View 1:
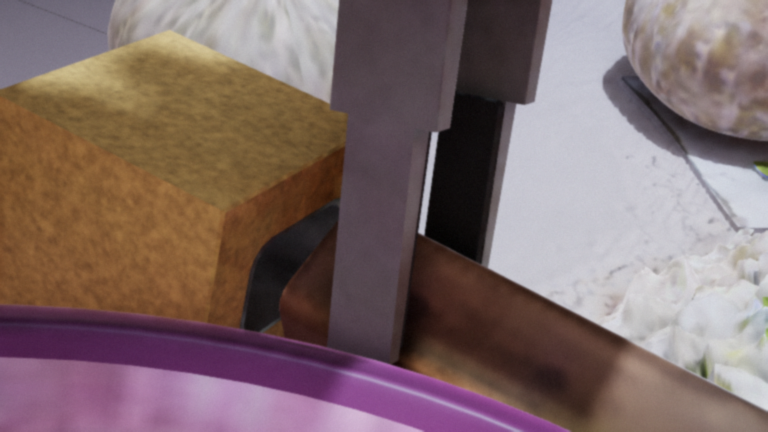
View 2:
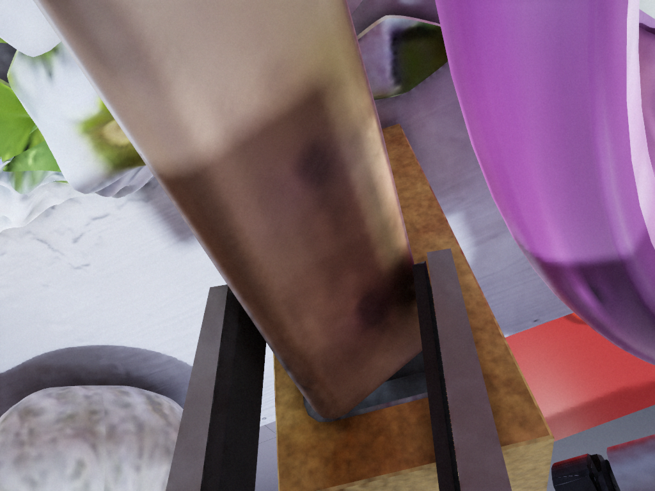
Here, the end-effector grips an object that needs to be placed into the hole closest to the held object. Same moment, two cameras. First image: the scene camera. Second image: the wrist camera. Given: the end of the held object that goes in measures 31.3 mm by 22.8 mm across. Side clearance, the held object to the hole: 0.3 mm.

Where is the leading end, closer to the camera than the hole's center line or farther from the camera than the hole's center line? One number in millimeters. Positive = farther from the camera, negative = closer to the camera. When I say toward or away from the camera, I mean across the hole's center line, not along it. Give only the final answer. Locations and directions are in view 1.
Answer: 1.8
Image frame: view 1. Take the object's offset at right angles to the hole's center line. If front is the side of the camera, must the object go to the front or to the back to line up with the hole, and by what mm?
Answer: To the front, 1.8 mm.
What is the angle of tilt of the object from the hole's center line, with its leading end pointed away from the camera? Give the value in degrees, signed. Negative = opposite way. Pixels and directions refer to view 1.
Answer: -1
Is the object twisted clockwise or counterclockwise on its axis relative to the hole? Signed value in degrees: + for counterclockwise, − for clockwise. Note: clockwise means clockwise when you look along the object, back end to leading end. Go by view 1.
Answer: 27
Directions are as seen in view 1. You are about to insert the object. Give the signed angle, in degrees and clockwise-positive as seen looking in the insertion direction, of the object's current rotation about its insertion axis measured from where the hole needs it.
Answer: -27°
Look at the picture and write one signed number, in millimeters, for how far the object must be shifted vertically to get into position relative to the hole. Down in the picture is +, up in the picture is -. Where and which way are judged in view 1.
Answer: +1.8 mm
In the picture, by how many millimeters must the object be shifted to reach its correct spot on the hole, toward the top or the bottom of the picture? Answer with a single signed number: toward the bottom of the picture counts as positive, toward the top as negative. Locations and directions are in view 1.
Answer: +1.8 mm
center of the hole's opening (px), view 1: [293, 269]
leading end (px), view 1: [319, 273]
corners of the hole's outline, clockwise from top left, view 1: [257, 250], [343, 197], [324, 285], [240, 345]
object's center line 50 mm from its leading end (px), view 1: [527, 382]
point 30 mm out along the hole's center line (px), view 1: [413, 332]
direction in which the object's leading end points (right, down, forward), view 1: [-0.84, -0.42, 0.34]
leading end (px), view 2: [356, 350]
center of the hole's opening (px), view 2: [371, 357]
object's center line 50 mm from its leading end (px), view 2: [276, 180]
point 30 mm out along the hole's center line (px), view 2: [338, 277]
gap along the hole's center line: 5.1 mm
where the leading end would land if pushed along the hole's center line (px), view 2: [361, 362]
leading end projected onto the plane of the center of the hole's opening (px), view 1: [300, 263]
